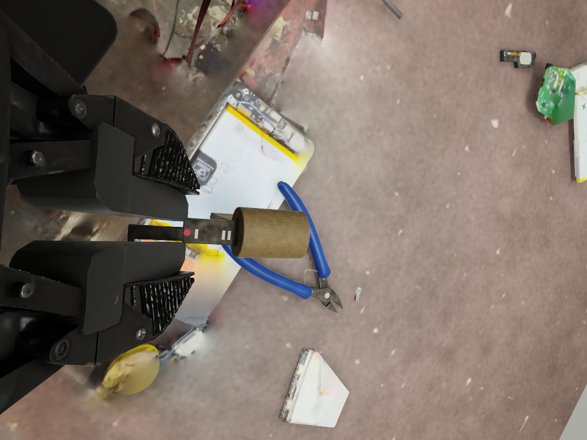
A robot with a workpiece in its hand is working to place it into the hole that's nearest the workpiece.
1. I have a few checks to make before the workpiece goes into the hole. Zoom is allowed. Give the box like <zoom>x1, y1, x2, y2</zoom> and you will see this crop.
<zoom>140, 180, 270, 310</zoom>
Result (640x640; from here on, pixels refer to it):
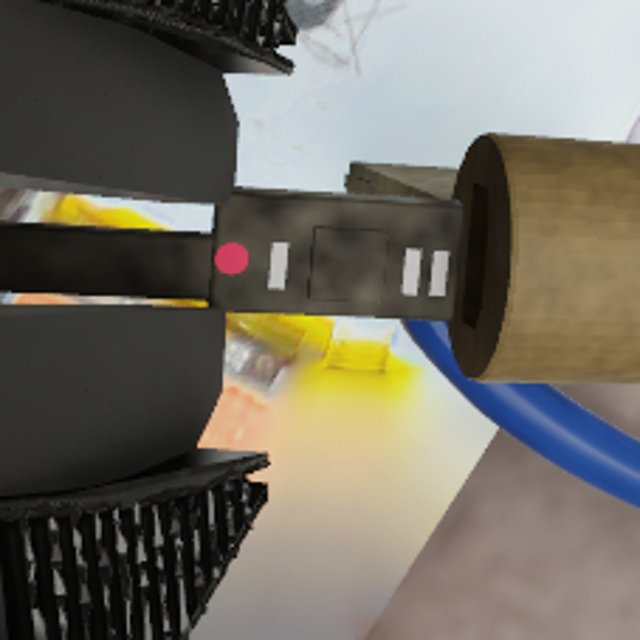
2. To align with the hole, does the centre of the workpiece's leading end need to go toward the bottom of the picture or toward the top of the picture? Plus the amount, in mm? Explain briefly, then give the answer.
Leading end at (457, 260), hole at (476, 256)
Gap along the axis ≈ 2.1 mm
Pushed straight in, it lands at (476, 261)
Its miss has a component of 4.9 px toward the bottom of the picture
Scale that way ≈ 9.1 px/mm
Offset = 4.9 / 9.1 = 0.5 mm
Final answer: up, 0.5 mm
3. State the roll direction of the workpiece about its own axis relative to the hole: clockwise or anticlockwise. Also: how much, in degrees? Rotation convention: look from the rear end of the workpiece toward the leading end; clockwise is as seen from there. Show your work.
Across its leading end, its midline runs from (450, 317) to (463, 202)
Matched to the hole, that would run from (452, 319) to (462, 201)
So it's rolled about 6° clockwise
Final answer: clockwise, 6°
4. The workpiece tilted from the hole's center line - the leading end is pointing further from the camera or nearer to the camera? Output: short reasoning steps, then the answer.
If it were straight, the workpiece would be seen about 75° from end-on
It's seen about 79° from end-on
Its rear end leans 79 - 75 = 4° further from the camera, so its leading end points nearer to the camera
Final answer: nearer
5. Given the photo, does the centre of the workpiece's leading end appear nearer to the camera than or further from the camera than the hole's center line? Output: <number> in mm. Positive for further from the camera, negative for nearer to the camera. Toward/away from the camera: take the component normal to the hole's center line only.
0.0
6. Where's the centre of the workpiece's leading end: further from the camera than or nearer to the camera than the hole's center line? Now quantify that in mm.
0.0 mm
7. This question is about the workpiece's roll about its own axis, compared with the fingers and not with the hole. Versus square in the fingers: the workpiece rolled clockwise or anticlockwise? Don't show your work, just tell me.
clockwise
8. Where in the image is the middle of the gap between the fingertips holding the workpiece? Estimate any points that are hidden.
(187, 255)
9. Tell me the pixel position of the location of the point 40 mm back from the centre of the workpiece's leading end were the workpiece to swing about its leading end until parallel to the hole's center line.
(70, 243)
